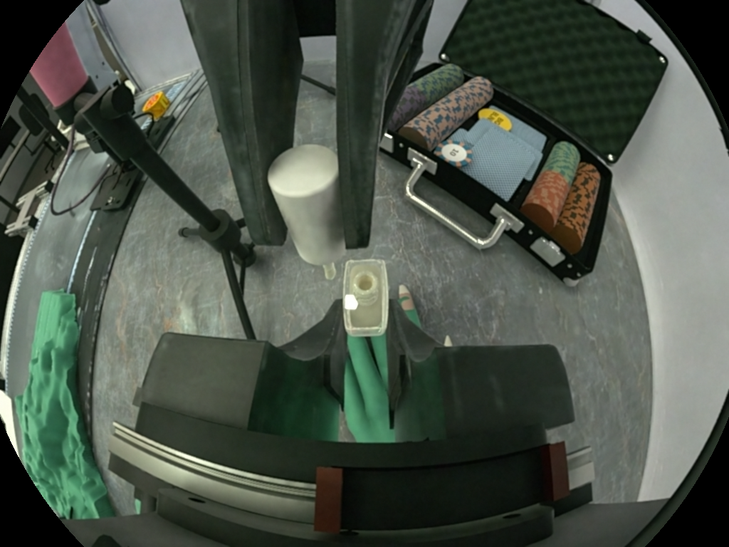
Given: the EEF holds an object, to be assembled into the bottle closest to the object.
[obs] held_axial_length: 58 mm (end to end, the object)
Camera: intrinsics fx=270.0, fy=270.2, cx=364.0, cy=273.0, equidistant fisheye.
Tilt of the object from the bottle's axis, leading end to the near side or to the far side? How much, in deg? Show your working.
Leading end at (331, 276)
50 mm back along its center line: (309, 191)
If it were straight, that would be at (300, 202)
The difference has a component of 8.0 px to the far side
At about 3.46 px/mm, that's 8.0 / 3.46 = 2.3 mm
Its tail end leans asin(2.3 / 50) = 3° that way, so its leading end points to the near side
Final answer: Near side, 3°
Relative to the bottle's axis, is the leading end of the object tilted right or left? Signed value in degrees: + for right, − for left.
-3
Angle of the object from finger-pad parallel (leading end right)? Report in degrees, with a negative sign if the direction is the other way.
1
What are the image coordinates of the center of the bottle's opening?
(365, 282)
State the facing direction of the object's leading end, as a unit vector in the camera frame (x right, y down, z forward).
[-0.01, 0.39, 0.92]
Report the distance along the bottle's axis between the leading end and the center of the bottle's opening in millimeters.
11.5 mm
